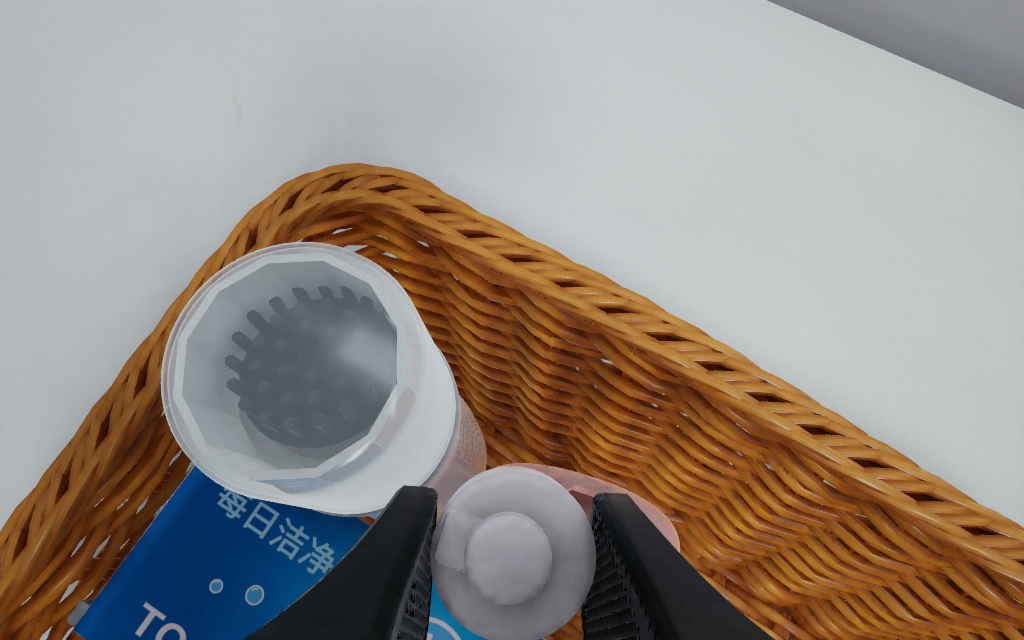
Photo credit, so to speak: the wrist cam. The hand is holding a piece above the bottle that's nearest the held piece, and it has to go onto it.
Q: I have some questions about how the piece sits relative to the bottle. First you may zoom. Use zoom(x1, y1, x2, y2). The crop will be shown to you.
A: zoom(330, 290, 680, 640)
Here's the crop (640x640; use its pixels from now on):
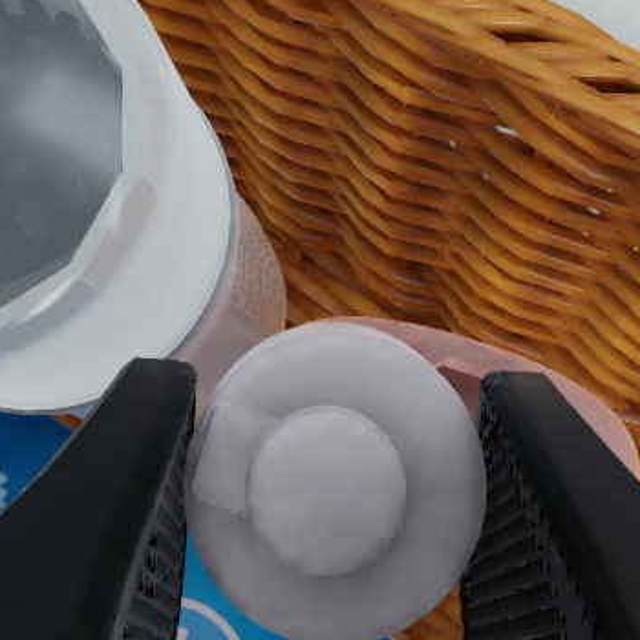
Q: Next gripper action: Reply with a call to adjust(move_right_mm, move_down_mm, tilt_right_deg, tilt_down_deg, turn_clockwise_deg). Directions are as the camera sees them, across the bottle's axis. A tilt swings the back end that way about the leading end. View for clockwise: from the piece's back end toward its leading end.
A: adjust(12.9, -1.6, -3, -9, 0)
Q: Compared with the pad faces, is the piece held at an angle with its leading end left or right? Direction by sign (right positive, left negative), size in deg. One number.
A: 1.1
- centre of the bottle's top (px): [458, 442]
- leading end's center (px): [331, 459]
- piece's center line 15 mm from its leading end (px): [336, 489]
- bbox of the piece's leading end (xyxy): [195, 321, 466, 601]
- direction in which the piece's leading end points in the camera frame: [-0.03, 0.14, 0.99]
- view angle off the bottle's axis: 4.2 deg
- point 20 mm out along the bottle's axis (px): [475, 440]
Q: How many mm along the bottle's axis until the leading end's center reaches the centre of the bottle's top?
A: Hard to tell when looking along the axis: probably 9 to 24 mm. A look from the side would help.
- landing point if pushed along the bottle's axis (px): [334, 458]
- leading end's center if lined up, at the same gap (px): [469, 441]
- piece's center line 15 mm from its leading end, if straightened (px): [327, 459]
